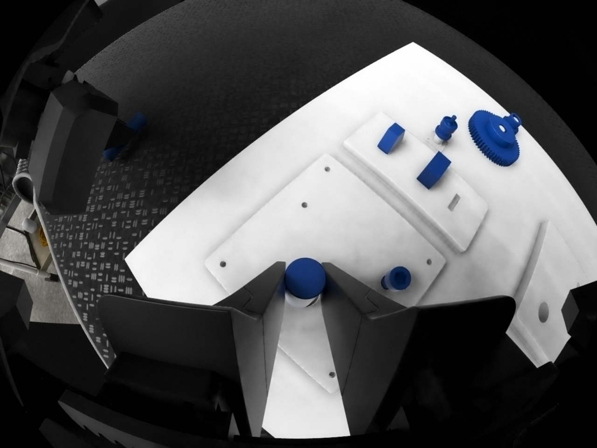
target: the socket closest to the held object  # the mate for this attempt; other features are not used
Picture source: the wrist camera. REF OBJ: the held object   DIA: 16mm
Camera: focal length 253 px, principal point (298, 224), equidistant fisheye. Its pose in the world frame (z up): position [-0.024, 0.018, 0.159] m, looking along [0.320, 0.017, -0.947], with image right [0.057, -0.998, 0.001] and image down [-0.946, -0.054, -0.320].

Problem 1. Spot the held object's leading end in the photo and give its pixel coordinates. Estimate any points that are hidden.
(299, 294)
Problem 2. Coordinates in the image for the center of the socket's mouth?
(305, 291)
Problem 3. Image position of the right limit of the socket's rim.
(320, 291)
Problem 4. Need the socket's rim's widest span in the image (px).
30
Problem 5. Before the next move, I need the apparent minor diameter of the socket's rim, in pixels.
30
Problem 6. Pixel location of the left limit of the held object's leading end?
(285, 293)
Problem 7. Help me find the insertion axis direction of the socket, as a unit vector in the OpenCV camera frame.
[0.00, 0.32, 0.95]
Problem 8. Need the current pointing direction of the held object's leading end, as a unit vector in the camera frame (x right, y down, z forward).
[-0.04, 0.39, 0.92]
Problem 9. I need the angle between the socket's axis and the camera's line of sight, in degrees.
3.7
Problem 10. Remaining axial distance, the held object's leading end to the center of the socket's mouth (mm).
Can't tell exactly when looking along the axis: probably 0 to 12 mm. A look from the side would help.
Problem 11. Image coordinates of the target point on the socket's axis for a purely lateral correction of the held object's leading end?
(305, 291)
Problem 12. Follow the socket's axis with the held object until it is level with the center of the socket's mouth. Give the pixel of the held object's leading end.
(299, 294)
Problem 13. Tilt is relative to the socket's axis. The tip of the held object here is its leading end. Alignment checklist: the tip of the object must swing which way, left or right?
right
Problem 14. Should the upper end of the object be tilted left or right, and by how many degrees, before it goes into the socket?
Left, 2.4 degrees
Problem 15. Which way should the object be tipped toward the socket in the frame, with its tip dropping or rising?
rising
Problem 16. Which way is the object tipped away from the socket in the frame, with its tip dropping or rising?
dropping
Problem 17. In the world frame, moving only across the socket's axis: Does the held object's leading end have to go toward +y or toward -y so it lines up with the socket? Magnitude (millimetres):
3 mm -y
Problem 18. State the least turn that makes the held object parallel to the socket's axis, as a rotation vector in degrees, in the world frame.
[-2, -4, 0]
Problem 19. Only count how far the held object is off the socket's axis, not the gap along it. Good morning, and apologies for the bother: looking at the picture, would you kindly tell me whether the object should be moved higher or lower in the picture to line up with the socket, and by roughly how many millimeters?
Higher, by 1 mm
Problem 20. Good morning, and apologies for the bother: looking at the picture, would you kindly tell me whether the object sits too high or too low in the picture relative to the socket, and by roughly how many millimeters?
Too low, by 1 mm
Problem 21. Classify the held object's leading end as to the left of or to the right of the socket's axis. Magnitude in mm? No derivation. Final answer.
3 mm left
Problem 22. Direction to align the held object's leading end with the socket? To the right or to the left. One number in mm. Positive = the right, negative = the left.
+3
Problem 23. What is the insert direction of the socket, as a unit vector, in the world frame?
[0.00, 0.00, -1.00]
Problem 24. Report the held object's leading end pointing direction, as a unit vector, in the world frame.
[-0.07, 0.04, -1.00]
